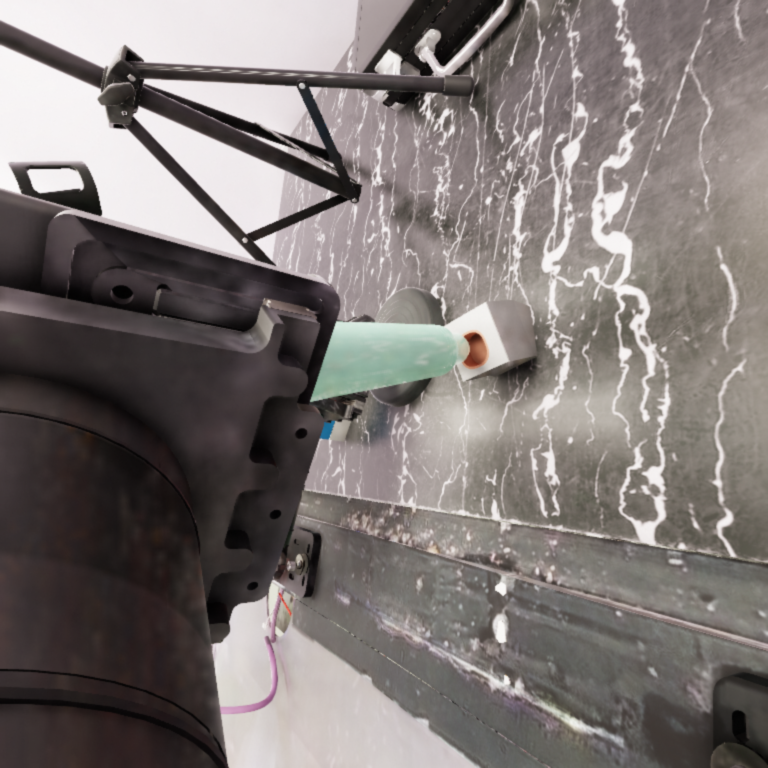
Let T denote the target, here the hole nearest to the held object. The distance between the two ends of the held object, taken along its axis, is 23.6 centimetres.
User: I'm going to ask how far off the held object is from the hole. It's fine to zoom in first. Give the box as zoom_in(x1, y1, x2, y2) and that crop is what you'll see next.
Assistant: zoom_in(360, 250, 530, 420)
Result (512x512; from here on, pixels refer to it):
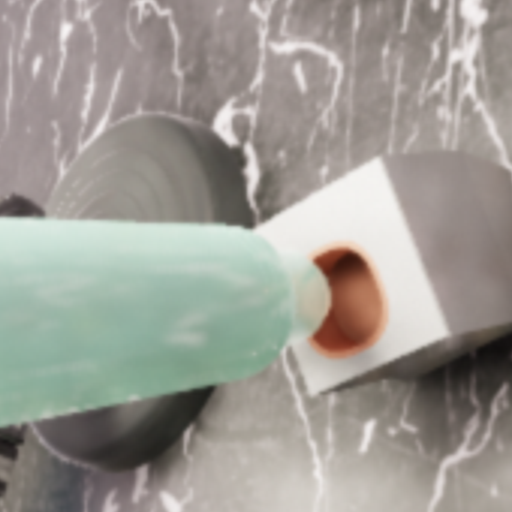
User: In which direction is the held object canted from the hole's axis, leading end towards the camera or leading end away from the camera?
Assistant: Away
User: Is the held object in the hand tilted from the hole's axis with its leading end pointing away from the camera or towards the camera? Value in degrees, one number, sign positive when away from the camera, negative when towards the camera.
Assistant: 13
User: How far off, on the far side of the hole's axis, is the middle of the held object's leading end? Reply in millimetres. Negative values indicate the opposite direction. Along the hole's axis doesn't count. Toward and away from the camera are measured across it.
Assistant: 8.6
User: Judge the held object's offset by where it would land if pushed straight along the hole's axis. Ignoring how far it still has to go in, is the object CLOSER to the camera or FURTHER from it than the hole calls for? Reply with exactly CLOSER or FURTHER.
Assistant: FURTHER
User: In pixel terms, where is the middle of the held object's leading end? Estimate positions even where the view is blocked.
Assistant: [299, 297]
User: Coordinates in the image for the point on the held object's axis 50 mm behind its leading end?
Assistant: [193, 306]
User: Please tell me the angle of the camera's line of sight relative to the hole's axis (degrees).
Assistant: 36°
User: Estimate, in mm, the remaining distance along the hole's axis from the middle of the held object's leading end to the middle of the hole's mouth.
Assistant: 2.8 mm
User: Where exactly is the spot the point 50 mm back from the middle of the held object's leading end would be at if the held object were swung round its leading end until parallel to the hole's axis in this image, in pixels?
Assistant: [148, 322]
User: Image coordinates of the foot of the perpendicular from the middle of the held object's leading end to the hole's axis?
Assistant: [331, 301]
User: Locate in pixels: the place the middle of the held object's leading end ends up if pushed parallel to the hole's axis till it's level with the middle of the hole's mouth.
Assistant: [306, 296]
